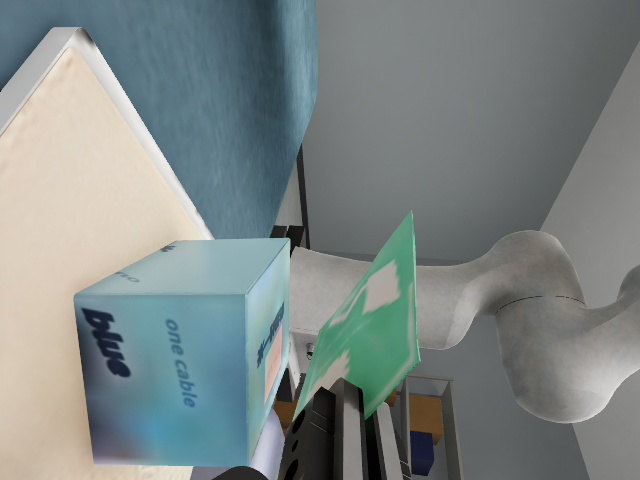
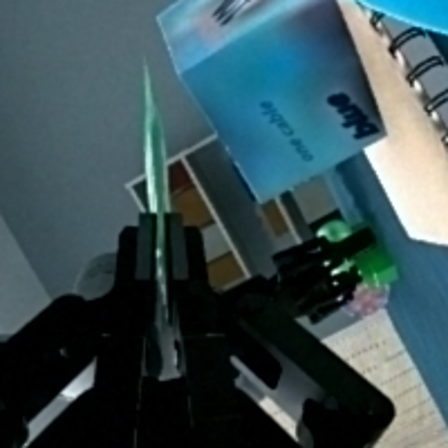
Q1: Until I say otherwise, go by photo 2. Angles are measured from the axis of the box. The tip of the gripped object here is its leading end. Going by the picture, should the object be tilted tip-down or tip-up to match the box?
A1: tip-up
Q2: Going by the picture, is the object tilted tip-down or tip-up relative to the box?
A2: tip-down
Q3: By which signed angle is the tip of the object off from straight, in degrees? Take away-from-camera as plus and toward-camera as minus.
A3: +13.1°
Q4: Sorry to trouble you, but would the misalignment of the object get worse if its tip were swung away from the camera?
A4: Yes
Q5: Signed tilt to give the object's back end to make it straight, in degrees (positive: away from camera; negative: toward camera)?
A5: +13.1°
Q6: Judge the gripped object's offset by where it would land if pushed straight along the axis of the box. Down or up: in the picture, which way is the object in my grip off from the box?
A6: down
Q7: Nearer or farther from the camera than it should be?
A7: nearer
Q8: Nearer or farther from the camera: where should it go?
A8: farther
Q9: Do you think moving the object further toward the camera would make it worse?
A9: Yes
